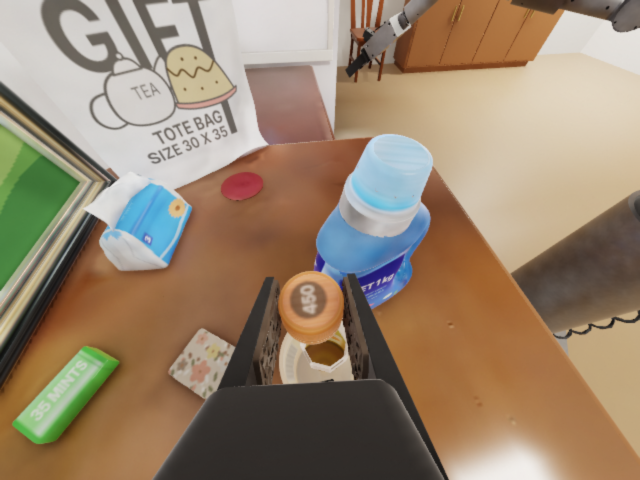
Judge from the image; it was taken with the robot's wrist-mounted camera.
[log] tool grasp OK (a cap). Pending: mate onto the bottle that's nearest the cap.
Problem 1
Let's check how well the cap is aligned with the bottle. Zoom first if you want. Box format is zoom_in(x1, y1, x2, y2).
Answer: zoom_in(220, 230, 400, 410)
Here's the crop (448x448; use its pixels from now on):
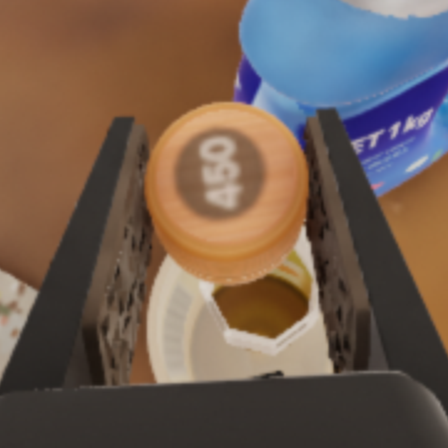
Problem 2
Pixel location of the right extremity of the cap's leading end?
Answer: (304, 204)
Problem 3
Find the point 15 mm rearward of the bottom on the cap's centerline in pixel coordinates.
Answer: (227, 178)
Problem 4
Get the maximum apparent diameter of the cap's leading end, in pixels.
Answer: 151 px
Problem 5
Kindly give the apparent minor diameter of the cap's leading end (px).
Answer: 147 px
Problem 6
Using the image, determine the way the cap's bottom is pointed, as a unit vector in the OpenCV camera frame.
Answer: [0.01, 0.59, 0.80]
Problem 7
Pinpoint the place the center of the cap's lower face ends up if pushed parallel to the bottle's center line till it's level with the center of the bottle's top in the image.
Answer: (230, 210)
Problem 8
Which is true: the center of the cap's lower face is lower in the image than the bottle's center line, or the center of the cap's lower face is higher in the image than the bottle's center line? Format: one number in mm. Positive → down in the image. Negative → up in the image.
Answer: -13.0
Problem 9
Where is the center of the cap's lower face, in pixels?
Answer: (230, 204)
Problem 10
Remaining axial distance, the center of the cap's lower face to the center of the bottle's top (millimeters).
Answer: Unclear from nearly end-on: probably 0 to 14 mm. A side view would settle it.
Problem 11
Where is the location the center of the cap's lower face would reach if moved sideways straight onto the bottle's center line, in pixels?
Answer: (263, 270)
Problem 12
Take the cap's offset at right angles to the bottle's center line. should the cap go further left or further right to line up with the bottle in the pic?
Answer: further right
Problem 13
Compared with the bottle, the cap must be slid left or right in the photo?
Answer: Right
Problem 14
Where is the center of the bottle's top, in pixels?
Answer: (263, 274)
